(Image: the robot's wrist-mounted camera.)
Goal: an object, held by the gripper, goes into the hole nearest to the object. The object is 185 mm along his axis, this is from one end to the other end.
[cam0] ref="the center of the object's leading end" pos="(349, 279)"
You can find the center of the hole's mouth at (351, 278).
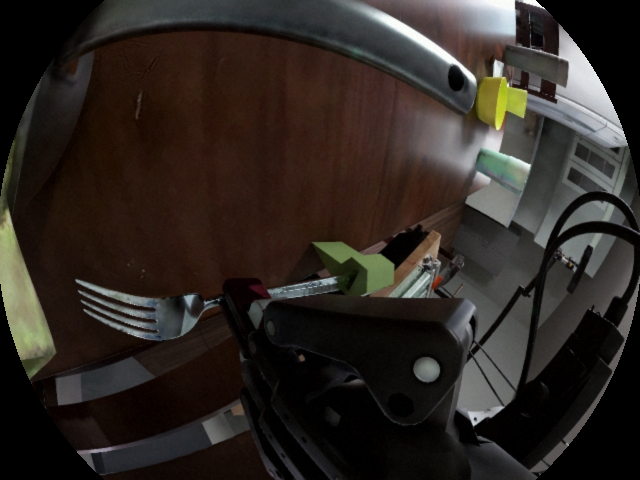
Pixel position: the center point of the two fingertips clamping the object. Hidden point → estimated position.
(239, 290)
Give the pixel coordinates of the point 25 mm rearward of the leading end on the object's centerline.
(330, 283)
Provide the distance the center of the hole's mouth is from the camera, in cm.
18.9 cm
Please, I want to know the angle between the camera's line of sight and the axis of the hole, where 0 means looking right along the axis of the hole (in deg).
40
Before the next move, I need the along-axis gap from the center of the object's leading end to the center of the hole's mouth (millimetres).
1
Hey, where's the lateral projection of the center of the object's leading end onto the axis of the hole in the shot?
(350, 279)
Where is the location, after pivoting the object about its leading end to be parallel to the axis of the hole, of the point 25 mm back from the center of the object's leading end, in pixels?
(328, 284)
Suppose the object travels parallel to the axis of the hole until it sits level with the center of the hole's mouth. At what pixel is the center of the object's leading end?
(350, 279)
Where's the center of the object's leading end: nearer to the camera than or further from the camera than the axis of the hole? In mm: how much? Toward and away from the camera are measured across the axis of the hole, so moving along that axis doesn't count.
2 mm further
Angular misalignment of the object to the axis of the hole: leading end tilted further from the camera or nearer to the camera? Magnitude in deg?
5° further
